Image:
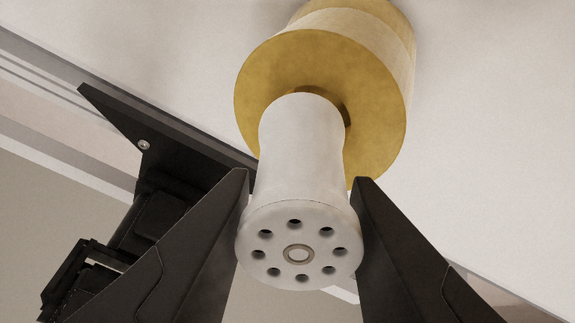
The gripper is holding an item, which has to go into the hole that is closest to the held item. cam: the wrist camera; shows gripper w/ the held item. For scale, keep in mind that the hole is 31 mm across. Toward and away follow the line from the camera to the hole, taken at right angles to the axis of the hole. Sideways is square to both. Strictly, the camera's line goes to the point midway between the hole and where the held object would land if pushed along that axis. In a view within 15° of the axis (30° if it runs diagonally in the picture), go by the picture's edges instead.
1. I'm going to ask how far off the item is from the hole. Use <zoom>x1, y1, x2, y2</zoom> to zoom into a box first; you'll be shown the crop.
<zoom>120, 0, 440, 320</zoom>
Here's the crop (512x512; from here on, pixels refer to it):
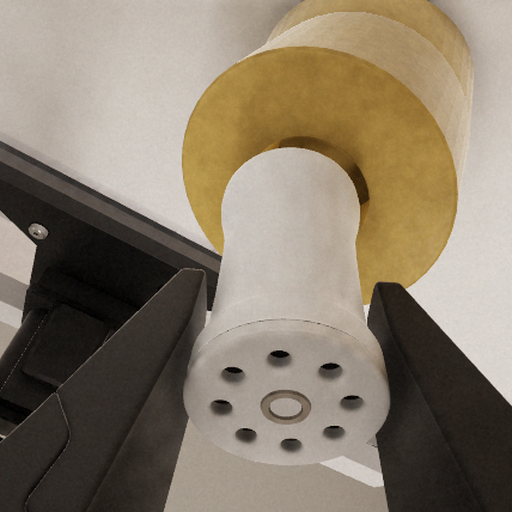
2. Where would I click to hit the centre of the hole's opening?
[307, 196]
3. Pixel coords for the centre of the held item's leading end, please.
[290, 207]
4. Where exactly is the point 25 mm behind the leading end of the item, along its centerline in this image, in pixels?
[288, 275]
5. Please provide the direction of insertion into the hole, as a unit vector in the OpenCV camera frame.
[0.36, -0.54, 0.76]
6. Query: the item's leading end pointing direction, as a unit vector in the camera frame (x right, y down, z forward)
[0.05, -0.59, 0.81]
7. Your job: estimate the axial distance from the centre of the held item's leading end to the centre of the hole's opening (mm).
13.1
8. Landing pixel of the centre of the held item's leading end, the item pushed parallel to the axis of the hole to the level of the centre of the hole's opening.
[307, 182]
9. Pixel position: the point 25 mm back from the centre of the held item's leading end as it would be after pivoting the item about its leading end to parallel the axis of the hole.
[247, 268]
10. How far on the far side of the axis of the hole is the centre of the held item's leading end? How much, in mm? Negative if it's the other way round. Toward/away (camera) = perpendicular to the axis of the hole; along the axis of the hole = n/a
-3.3
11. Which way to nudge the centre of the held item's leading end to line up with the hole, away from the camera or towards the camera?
away
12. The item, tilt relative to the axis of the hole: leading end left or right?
left
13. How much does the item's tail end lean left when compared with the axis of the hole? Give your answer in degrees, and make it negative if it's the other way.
-16
